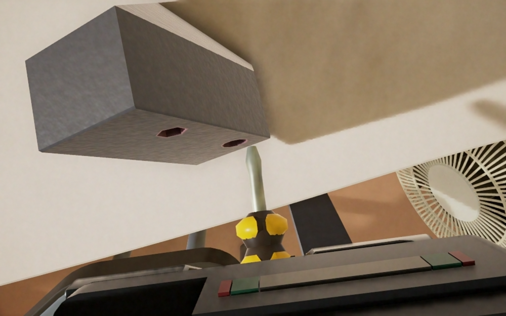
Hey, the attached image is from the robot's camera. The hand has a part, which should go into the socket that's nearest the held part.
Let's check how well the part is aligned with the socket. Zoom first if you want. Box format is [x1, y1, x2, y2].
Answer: [200, 90, 340, 230]
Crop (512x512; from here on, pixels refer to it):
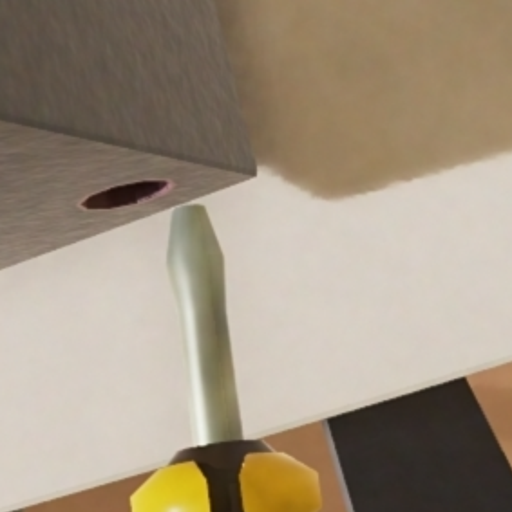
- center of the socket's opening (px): (126, 195)
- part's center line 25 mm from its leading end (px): (224, 478)
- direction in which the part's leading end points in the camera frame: [-0.13, -0.97, 0.22]
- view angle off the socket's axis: 77°
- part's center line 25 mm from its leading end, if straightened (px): (253, 474)
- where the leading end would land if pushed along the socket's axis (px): (178, 169)
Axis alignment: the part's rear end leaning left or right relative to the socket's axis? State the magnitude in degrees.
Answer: left, 6°
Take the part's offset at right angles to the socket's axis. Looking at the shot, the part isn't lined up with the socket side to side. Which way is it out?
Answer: Right
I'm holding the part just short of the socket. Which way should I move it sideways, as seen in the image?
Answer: Left.
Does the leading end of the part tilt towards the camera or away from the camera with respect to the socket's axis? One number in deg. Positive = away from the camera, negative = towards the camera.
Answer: 2
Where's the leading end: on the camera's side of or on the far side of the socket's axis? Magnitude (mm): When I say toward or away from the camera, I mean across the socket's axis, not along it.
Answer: camera's side, 5.0 mm
